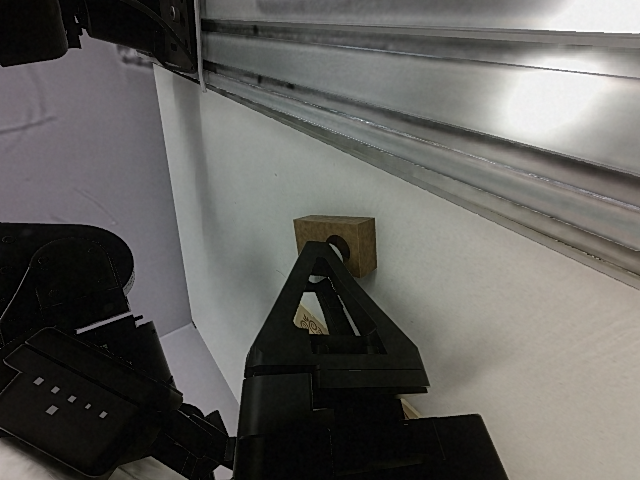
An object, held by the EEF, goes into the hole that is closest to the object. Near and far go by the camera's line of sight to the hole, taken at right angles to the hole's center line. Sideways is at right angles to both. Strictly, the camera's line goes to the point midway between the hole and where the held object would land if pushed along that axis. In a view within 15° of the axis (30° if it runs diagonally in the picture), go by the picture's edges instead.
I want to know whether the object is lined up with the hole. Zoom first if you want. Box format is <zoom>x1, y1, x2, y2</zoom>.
<zoom>300, 210, 400, 310</zoom>
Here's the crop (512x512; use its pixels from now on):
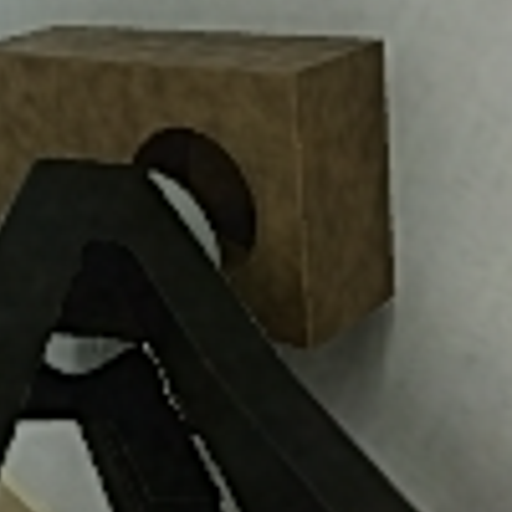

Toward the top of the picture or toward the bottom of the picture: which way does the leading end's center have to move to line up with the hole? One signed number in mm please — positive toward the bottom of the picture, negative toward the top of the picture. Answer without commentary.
-2.8

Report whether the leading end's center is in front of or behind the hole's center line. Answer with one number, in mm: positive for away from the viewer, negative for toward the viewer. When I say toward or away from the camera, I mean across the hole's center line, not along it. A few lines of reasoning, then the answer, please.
Leading end at [167, 240], hole at [190, 205]
Gap along the axis ≈ 2.4 mm
Pushed straight in, it lands at [178, 234]
Its miss has a component of 22.9 px away from the viewer
Scale that way ≈ 5.27 px/mm
Offset = 22.9 / 5.27 = 4.3 mm
Final answer: 4.3

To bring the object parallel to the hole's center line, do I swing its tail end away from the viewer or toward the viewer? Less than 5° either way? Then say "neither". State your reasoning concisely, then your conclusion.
If it were straight, the object would be seen about 47° from end-on
It's seen about 54° from end-on
Its tail end leans 54 - 47 = 7° away from the viewer, so its leading end points toward the viewer
Final answer: Toward
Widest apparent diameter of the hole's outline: 164 px
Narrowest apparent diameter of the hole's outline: 116 px
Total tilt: 8°
